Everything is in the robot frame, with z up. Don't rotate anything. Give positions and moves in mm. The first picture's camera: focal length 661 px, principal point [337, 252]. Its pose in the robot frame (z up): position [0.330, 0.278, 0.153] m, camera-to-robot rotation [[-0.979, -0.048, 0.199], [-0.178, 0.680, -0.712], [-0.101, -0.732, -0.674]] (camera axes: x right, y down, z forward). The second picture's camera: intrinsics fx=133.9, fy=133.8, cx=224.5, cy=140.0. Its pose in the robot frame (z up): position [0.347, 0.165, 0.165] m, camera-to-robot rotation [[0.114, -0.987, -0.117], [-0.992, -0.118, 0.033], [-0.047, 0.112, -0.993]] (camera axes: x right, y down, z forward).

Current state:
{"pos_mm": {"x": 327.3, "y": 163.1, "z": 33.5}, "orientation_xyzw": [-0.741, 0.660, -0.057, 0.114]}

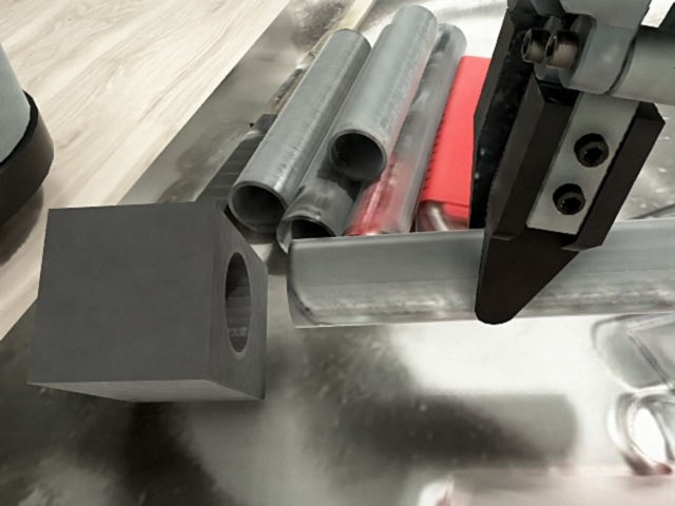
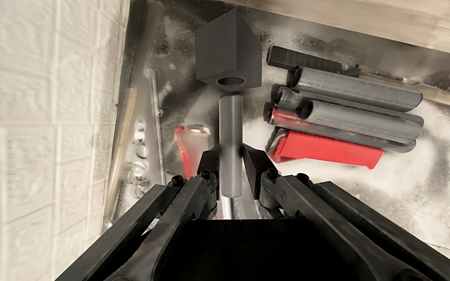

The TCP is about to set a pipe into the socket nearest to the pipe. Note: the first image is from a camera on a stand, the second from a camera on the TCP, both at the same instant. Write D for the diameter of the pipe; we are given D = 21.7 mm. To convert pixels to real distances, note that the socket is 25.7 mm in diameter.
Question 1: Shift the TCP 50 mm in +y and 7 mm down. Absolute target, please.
{"x": 327.3, "y": 213.1, "z": 26.5}

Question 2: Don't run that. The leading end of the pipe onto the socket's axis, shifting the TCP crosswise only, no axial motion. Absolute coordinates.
{"x": 327.3, "y": 162.8, "z": 27.3}
